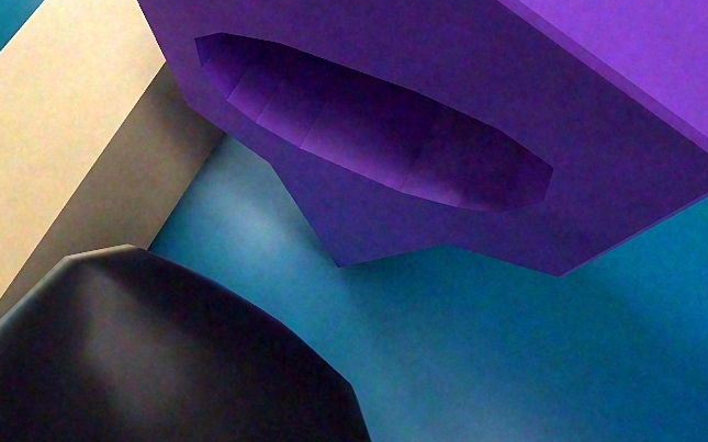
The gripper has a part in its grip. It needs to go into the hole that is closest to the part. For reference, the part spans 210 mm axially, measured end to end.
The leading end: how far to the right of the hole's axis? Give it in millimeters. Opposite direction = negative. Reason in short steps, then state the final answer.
Leading end at (240, 304), hole at (343, 125)
Gap along the axis ≈ 31.3 mm
Pushed straight in, it lands at (341, 124)
Its miss has a component of 2.1 px left
Scale that way ≈ 6.58 px/mm
Offset = 2.1 / 6.58 = 0.3 mm
So: -0.3
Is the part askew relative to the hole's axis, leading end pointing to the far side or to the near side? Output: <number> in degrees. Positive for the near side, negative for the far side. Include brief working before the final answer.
If it were straight, the part would be seen about 87° from end-on
It's seen about 81° from end-on
Its rear end leans 87 - 81 = 6° to the near side, so its leading end points to the far side
So: -6
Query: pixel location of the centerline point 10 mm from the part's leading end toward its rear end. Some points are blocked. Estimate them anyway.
(201, 372)
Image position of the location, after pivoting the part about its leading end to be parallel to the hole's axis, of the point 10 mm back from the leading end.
(201, 372)
